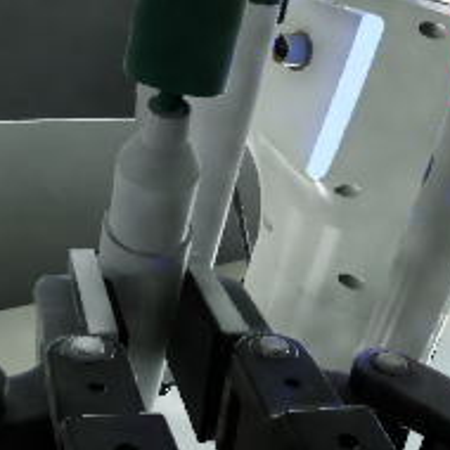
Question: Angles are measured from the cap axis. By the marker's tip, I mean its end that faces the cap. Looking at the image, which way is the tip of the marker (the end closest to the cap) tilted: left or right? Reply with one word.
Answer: left
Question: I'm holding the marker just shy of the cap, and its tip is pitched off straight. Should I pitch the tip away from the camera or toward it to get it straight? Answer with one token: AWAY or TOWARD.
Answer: AWAY
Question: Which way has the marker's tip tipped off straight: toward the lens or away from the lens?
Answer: Toward the lens, by 20.4°.
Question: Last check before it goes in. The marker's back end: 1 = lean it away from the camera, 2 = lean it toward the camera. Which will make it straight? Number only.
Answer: 2
